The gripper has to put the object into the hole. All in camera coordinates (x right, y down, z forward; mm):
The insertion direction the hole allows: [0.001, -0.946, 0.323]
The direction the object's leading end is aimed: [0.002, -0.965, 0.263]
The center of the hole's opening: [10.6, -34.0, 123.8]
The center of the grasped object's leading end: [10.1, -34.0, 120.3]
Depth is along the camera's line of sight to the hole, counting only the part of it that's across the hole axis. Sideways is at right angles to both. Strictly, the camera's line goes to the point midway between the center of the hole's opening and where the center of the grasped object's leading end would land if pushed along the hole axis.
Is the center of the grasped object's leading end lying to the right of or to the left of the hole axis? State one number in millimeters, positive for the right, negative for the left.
-0.1
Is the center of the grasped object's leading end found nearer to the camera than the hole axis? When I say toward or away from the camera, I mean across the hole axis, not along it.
Yes
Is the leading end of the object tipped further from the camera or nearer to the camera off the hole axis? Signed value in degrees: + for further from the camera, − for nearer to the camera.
-4
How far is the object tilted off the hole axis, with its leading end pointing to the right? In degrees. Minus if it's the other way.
0
